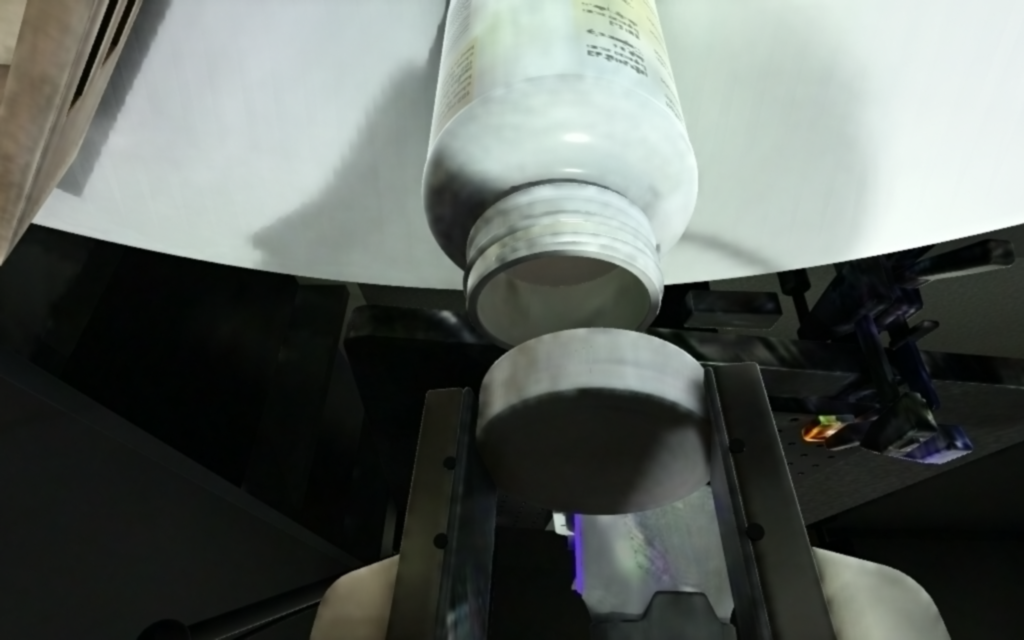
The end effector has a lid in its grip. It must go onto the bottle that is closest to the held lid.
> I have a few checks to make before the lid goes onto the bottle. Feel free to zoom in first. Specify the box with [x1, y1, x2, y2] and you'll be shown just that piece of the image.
[400, 170, 800, 570]
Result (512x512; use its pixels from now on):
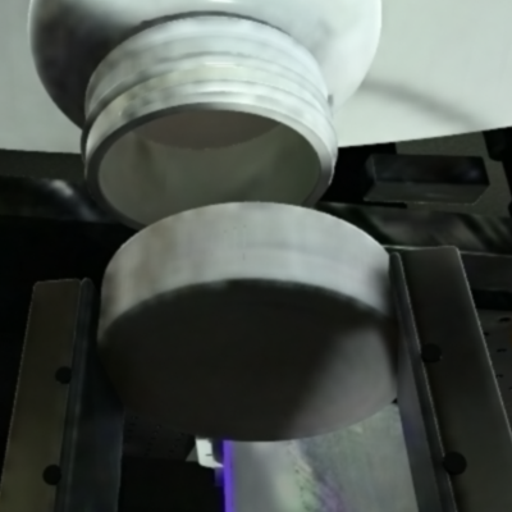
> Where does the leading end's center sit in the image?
(247, 300)
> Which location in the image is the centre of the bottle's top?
(207, 181)
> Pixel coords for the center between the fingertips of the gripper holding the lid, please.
(244, 298)
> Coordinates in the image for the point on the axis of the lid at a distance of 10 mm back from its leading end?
(249, 365)
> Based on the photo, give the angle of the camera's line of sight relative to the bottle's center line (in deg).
55.7°
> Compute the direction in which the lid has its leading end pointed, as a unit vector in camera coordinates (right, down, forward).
[0.07, -0.72, 0.69]
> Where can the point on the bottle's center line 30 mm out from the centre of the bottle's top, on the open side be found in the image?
(217, 390)
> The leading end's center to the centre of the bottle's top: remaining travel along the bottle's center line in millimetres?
15.7 mm
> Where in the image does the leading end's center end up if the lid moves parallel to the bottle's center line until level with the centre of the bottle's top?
(240, 204)
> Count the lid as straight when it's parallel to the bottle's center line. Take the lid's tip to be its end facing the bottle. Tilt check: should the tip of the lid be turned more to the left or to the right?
left
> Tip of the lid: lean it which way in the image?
Left
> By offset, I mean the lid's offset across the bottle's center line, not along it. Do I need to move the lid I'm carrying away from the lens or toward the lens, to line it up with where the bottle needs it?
I need to move it toward the lens.
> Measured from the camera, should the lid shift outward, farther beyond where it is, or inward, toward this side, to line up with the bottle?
Inward
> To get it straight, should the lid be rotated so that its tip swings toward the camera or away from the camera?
Toward the camera
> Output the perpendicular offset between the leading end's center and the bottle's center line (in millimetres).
7.8 mm
